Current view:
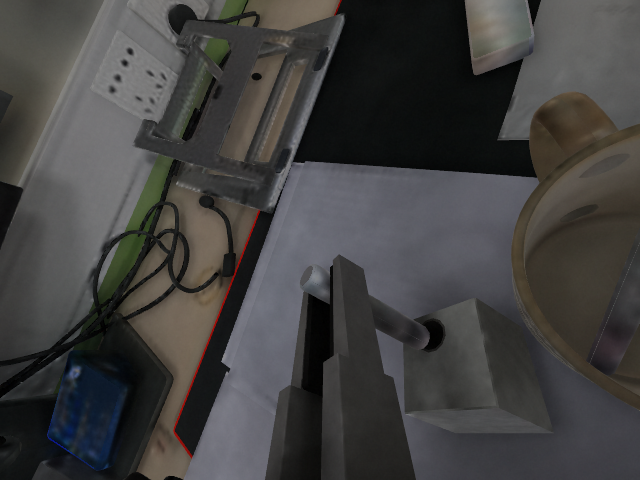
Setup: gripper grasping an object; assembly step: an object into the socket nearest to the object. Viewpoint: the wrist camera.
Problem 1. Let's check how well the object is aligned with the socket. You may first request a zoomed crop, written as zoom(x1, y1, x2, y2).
zoom(320, 260, 460, 400)
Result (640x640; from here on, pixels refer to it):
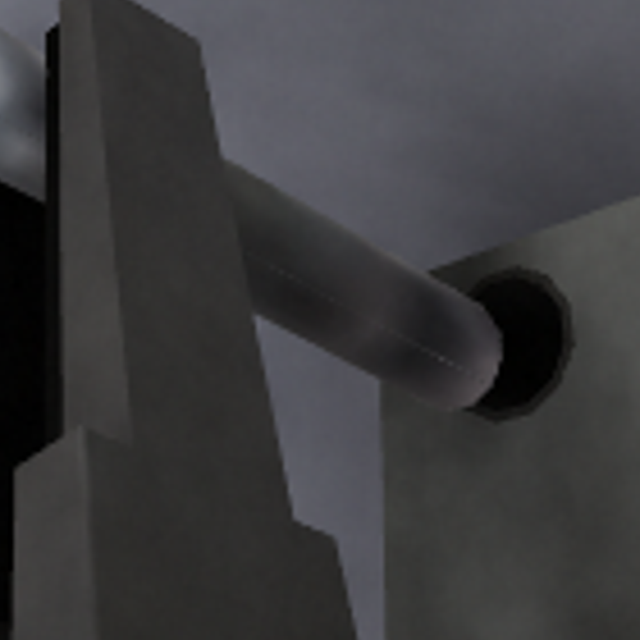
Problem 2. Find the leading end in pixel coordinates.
[461, 358]
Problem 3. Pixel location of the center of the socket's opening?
[506, 342]
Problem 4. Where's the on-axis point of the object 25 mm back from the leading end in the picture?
[288, 263]
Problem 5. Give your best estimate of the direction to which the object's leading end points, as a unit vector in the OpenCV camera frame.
[0.80, 0.49, 0.34]
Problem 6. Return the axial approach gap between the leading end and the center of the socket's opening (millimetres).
5.3
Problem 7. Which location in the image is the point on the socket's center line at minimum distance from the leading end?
[472, 324]
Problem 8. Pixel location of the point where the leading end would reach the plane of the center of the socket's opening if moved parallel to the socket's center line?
[495, 376]
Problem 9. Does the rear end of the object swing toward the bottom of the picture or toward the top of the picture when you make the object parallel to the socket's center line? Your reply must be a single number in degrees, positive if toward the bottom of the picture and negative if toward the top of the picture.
1
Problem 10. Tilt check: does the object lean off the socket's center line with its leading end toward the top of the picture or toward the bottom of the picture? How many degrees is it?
1° down
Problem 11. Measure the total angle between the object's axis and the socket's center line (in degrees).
1
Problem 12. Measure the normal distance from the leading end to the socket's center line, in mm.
3.8
